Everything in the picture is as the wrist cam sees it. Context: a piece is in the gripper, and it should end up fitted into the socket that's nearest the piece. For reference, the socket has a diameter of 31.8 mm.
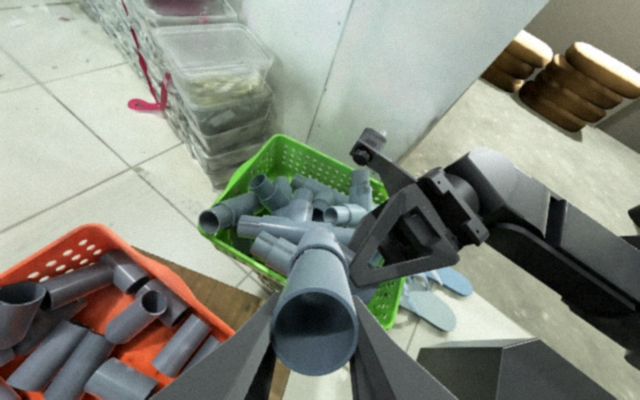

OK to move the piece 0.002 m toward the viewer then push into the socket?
No. That move goes the wrong way. Shift the piece 0.002 m away from the viewer. Then slide it straight in.
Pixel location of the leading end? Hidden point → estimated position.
[318, 275]
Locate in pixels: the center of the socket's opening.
[317, 274]
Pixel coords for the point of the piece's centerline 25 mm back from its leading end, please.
[316, 293]
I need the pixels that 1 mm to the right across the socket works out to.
1.6
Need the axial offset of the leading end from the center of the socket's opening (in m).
0.007 m
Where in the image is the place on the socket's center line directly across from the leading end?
[317, 278]
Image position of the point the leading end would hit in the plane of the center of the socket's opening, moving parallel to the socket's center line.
[318, 271]
